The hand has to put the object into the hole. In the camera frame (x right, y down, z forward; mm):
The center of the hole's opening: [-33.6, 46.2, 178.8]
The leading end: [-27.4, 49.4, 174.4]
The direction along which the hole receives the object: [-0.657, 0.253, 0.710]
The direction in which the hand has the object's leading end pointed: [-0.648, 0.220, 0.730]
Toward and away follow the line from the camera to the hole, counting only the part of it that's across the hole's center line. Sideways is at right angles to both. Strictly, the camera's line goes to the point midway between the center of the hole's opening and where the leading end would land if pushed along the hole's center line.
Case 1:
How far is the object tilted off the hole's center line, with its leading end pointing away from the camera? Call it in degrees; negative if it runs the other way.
1.0
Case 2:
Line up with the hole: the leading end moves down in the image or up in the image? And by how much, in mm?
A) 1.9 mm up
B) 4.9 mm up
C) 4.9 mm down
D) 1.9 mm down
B
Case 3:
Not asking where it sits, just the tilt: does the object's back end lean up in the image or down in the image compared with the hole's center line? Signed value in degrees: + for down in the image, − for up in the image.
2.0
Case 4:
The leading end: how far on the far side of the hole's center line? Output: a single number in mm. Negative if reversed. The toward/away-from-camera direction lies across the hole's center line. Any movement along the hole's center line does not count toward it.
1.9
